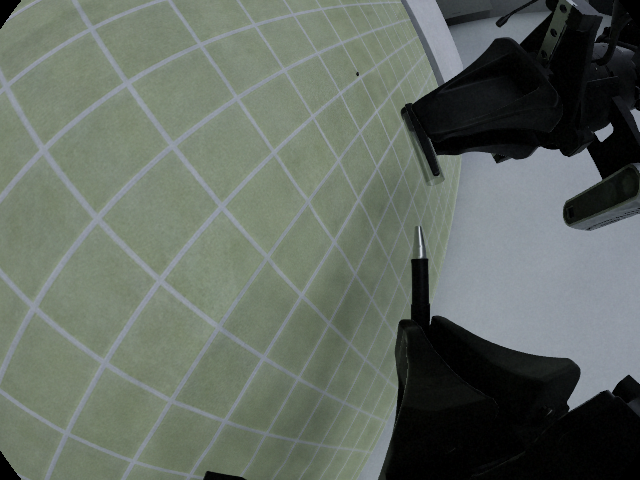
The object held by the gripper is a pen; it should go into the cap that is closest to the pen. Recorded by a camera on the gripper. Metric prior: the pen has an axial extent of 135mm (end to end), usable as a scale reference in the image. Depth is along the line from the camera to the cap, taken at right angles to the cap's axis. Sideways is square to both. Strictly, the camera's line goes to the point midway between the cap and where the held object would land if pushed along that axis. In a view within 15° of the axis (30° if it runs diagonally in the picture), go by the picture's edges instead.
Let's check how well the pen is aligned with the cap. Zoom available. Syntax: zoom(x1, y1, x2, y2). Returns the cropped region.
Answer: zoom(320, 160, 480, 320)
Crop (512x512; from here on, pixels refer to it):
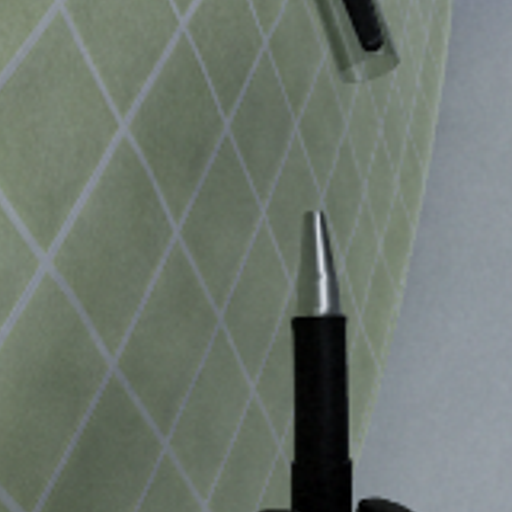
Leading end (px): (313, 212)
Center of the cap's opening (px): (370, 69)
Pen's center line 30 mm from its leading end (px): (321, 415)
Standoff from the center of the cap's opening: 17 mm
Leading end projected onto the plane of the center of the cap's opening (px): (283, 105)
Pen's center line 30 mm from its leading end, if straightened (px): (359, 411)
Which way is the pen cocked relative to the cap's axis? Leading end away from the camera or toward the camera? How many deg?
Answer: Toward, 2°
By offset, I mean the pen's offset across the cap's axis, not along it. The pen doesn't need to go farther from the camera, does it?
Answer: No, it doesn't.
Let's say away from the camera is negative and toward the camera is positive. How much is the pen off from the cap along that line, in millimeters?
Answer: -4 mm
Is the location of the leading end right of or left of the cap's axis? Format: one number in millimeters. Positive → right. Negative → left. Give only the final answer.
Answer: -14
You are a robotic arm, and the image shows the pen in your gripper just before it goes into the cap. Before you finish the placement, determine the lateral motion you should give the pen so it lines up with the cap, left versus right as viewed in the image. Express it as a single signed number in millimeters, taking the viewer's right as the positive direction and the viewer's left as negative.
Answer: +14 mm
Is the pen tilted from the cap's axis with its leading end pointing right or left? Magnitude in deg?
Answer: Right, 11°
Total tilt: 11°
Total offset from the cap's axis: 15 mm
